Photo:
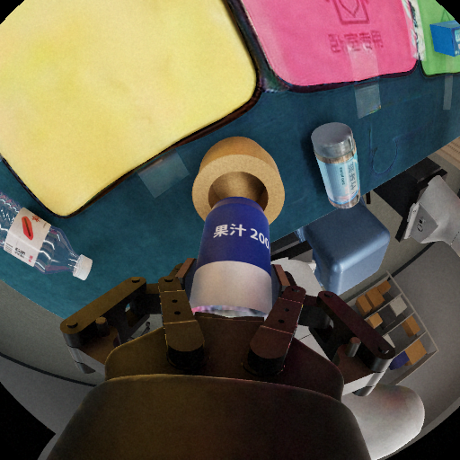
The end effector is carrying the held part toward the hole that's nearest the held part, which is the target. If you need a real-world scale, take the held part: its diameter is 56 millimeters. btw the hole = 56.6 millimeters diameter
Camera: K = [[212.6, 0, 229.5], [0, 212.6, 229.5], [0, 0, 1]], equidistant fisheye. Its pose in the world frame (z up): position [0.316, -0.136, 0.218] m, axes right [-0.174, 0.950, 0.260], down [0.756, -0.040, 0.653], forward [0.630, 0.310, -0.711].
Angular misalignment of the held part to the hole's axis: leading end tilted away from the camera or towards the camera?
towards
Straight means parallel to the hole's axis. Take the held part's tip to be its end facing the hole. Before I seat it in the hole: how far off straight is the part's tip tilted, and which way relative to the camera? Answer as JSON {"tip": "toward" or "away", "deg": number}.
{"tip": "toward", "deg": 9}
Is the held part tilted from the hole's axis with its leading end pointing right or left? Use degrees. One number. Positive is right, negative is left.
1
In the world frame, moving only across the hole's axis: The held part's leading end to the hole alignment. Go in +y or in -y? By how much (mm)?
-y, 1.9 mm
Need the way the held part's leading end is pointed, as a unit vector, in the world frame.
[-0.16, 0.31, -0.94]
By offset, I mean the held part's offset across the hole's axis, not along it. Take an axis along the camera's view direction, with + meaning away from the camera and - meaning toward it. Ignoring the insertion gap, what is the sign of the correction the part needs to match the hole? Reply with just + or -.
-
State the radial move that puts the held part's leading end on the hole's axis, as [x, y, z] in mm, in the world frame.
[-10.8, -1.9, -0.7]
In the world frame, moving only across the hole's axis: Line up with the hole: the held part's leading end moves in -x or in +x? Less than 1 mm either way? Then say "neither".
-x
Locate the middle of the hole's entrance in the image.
[238, 199]
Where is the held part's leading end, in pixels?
[237, 217]
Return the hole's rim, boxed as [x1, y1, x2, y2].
[208, 171, 268, 223]
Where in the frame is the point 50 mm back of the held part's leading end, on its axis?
[233, 263]
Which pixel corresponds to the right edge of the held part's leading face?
[264, 218]
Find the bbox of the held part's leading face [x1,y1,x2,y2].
[210, 196, 264, 234]
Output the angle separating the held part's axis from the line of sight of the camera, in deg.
45°
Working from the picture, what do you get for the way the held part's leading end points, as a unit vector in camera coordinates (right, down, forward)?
[0.08, -0.75, 0.66]
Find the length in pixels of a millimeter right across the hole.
1.1
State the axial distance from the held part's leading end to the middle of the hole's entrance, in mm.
13.7 mm
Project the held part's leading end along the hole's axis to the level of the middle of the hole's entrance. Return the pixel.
[237, 208]
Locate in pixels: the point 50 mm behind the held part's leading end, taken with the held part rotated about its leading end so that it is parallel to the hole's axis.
[235, 256]
